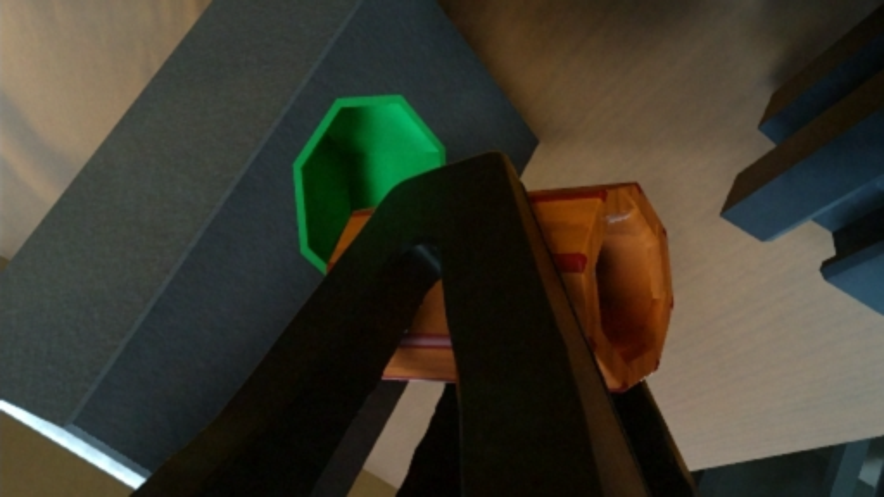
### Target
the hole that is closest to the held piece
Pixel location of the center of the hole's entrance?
(377, 196)

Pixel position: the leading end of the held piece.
(385, 288)

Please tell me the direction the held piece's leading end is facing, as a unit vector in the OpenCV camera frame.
[-0.80, 0.04, 0.60]

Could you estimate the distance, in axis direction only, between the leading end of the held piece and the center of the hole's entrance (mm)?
4

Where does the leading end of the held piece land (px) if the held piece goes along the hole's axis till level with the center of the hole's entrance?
(365, 285)

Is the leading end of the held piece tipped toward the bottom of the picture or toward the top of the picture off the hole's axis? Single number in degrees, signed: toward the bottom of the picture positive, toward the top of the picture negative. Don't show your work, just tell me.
6.3

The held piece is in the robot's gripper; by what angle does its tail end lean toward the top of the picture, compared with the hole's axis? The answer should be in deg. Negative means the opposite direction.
6.3

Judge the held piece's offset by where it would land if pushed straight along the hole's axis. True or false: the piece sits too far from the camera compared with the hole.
False

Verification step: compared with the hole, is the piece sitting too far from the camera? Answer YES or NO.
NO

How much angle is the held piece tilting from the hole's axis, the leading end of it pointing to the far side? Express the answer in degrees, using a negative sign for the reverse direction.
-8.0

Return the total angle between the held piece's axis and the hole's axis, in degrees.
10.2
